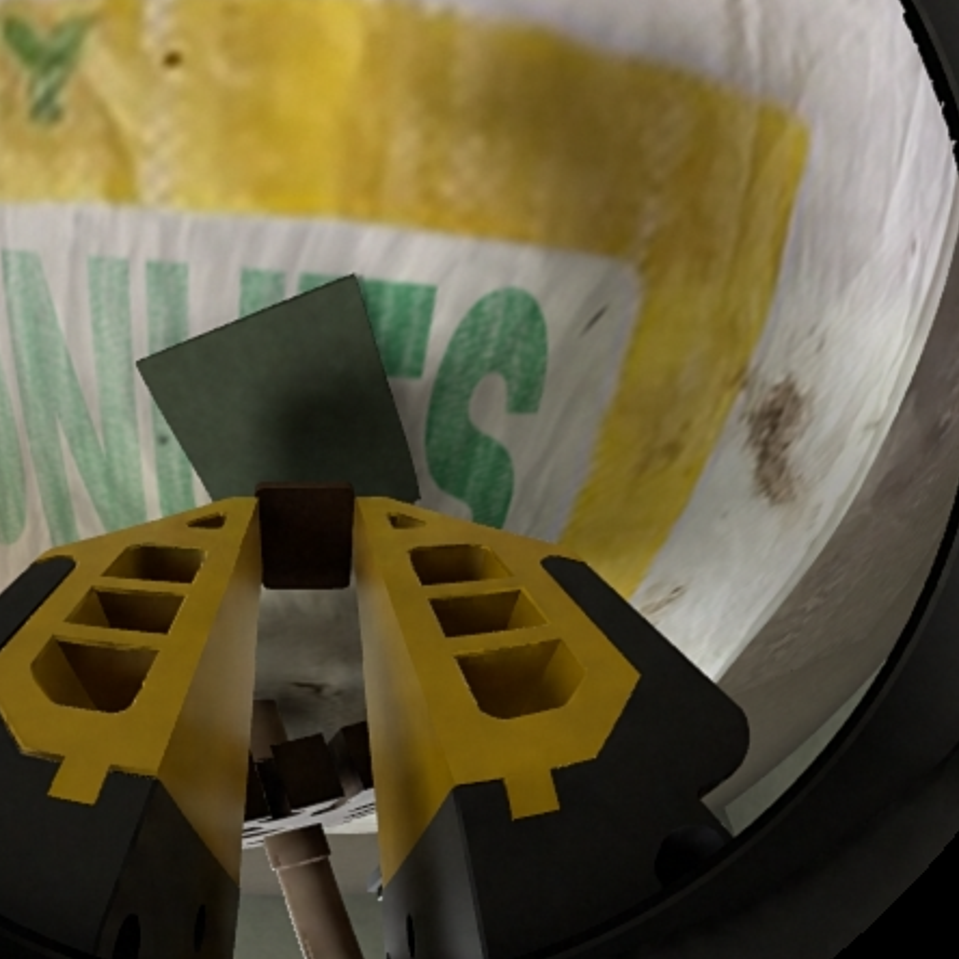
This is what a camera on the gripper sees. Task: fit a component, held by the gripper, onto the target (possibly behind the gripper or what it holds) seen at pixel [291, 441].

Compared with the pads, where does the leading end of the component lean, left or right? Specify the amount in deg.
Hard to tell from this view: somewhere between 6° left and 38° right. A closer look or another angle would help.

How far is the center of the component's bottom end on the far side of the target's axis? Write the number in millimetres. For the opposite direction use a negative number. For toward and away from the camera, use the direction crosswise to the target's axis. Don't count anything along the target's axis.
1.9

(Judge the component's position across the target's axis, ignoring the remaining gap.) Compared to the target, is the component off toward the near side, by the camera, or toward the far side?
Toward the far side, 1.9 mm.

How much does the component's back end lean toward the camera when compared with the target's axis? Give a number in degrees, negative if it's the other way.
3

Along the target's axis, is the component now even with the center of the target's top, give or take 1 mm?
no
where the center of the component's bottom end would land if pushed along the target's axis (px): x=305, y=449
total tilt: 3°
